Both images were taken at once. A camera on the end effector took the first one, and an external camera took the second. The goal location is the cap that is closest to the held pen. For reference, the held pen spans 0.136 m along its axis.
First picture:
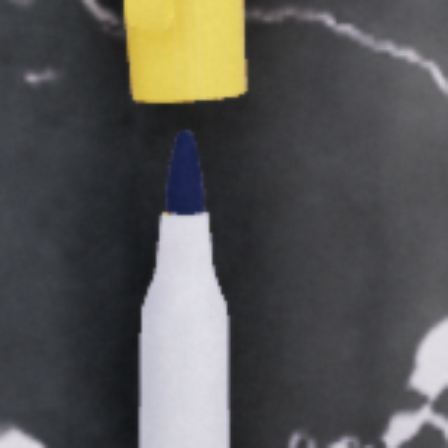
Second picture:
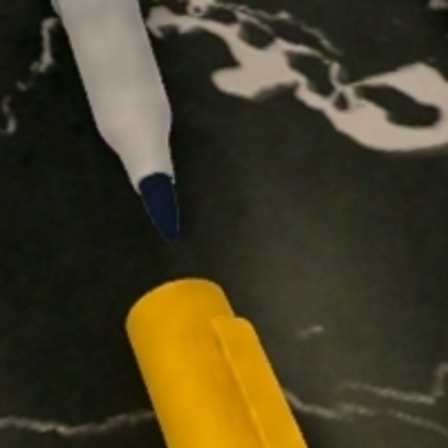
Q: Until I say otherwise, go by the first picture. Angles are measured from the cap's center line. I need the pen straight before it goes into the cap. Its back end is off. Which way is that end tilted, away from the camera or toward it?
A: Toward the camera.
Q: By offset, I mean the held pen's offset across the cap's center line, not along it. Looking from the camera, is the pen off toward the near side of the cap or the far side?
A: Near side
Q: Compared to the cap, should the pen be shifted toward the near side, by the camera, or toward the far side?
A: Toward the far side, 9.1 mm.
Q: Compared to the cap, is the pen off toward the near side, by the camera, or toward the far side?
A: Toward the near side, 9.1 mm.
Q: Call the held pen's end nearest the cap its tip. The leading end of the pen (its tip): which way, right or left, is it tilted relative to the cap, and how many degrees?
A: Right, 4°
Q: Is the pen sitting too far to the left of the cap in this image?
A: Yes
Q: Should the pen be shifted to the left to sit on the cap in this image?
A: No
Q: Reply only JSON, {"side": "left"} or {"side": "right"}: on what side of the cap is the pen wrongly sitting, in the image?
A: {"side": "left"}
